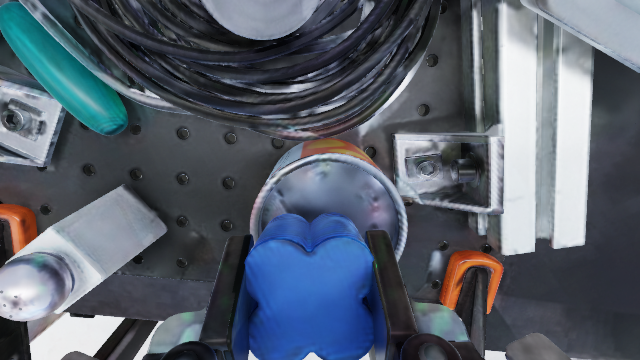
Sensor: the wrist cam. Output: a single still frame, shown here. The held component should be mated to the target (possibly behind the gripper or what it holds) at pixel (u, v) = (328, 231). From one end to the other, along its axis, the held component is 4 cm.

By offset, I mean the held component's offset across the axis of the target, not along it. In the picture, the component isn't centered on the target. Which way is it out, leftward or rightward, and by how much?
Leftward, 7.7 mm
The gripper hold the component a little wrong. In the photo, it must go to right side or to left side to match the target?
Right side
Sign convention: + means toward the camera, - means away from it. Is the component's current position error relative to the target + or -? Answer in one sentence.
The error is -.
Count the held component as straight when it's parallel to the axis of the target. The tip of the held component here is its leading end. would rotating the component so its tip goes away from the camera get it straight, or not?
no
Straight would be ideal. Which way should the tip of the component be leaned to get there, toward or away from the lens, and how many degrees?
Toward the lens, 10°
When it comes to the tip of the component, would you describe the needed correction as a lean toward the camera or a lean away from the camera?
Toward
